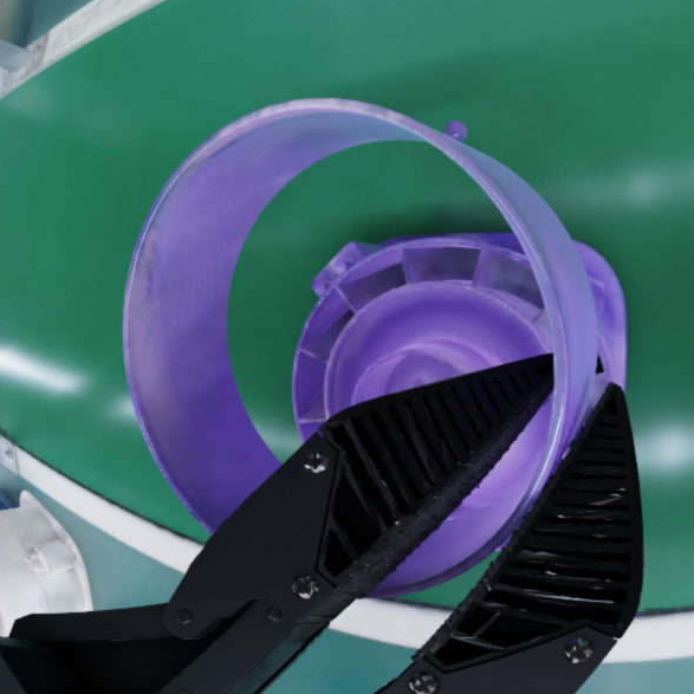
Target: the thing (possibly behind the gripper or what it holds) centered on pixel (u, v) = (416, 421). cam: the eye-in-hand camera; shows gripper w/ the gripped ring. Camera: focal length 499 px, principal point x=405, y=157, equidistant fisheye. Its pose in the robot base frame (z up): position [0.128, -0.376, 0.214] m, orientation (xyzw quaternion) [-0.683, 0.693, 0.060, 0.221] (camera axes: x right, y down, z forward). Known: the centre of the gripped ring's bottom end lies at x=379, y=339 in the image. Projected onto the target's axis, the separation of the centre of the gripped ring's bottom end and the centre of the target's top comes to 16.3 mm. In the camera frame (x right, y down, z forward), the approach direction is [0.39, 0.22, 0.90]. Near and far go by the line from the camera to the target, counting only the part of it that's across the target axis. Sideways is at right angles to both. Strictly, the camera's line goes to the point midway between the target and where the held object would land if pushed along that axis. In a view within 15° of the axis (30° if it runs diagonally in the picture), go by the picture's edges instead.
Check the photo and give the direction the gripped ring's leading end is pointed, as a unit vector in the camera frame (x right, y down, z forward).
[0.38, 0.21, 0.90]
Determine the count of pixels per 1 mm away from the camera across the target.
2.7
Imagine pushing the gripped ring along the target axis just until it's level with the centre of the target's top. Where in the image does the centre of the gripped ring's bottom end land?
x=401, y=333
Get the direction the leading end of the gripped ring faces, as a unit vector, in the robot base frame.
[0.01, 0.01, -1.00]
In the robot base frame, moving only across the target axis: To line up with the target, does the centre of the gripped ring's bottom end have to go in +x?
no
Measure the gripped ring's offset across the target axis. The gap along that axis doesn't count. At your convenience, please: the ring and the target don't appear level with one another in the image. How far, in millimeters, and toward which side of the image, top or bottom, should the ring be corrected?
Toward the bottom, 28.8 mm
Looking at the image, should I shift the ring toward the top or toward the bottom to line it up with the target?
Shift it toward the bottom of the image.
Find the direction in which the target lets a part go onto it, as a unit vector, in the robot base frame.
[0.00, 0.00, -1.00]
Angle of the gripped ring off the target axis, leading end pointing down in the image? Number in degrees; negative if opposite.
-1
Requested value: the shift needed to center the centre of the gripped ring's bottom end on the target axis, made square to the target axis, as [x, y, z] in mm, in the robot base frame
[-29.6, -6.5, 0.0]
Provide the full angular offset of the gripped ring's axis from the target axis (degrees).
1
